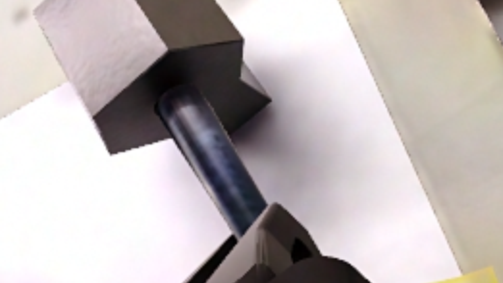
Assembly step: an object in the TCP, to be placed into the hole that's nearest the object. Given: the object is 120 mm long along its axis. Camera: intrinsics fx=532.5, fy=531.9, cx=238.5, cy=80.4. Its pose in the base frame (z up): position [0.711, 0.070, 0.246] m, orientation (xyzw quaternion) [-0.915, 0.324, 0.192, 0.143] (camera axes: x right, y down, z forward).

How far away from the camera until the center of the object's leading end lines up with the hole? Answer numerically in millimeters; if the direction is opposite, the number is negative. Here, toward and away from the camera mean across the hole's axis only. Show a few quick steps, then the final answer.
Leading end at (175, 95), hole at (175, 100)
Gap along the axis ≈ 1.3 mm
Pushed straight in, it lands at (173, 93)
Its miss has a component of 7.4 px toward the camera
Scale that way ≈ 1.28 px/mm
Offset = 7.4 / 1.28 = 5.8 mm
Answer: 5.8
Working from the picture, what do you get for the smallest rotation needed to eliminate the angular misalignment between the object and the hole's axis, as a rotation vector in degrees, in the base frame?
[0, 0, 1]
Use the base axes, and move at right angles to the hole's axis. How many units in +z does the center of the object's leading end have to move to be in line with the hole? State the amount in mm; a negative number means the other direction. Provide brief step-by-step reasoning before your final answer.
Move right ≈ -0.6 mm, along [0.92, 0.00, -0.40]
Move away from the camera ≈ 5.8 mm, along [-0.40, 0.00, -0.92]
z: -0.6 × -0.4 + 5.8 × -0.92 = -5.1 mm
Answer: -5.1
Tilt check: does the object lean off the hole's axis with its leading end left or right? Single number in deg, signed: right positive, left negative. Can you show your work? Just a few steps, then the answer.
Leading end at (175, 95)
30 mm back along its center line: (222, 171)
If it were straight, that would be at (223, 170)
The difference has a component of 1.8 px left
At about 3.3 px/mm, that's 1.8 / 3.3 = 0.5 mm
Its back end leans asin(0.5 / 30) = 1° that way, so its leading end points right
Answer: 1
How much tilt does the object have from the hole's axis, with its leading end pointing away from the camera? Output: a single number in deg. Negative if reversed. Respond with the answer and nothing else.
0
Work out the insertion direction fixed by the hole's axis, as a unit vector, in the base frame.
[0.00, 1.00, 0.00]
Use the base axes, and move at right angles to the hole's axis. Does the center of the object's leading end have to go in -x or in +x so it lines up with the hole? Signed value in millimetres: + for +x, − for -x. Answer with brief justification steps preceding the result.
Move right ≈ -0.6 mm, along [0.92, 0.00, -0.40]
Move away from the camera ≈ 5.8 mm, along [-0.40, 0.00, -0.92]
x: -0.6 × 0.92 + 5.8 × -0.4 = -2.9 mm
Answer: -2.9
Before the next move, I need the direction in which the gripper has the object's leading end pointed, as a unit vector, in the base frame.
[0.02, 1.00, 0.00]
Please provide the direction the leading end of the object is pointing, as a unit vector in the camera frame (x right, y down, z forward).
[-0.52, -0.76, 0.38]
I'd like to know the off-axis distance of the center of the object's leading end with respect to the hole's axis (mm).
5.8 mm
